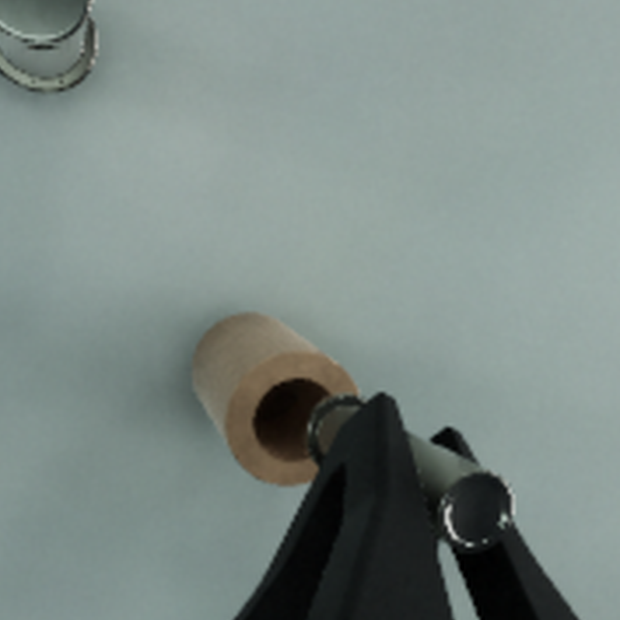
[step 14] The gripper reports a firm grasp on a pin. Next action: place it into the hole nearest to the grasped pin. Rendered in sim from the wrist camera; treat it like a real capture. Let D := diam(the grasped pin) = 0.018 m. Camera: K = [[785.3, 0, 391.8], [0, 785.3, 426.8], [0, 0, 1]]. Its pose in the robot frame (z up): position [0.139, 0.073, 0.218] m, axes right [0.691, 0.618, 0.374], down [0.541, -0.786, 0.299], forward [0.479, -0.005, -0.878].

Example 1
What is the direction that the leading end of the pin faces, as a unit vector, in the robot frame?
[0.08, -0.09, -0.99]
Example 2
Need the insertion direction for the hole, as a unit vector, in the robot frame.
[0.00, 0.00, -1.00]
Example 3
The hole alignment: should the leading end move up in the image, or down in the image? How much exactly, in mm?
down, 0.3 mm
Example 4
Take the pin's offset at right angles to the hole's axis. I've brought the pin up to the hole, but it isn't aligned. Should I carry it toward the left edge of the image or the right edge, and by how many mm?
The left edge, 6.8 mm
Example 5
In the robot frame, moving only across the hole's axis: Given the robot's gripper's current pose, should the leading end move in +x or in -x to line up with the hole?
-x
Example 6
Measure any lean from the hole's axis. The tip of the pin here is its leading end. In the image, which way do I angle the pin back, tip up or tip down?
Tip up
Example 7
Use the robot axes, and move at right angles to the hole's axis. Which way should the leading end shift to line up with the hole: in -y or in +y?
-y
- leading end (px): (342, 432)
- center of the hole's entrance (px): (296, 420)
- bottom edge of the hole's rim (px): (298, 461)
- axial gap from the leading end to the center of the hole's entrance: 12.8 mm
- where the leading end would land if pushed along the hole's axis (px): (324, 416)
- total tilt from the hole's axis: 7.1°
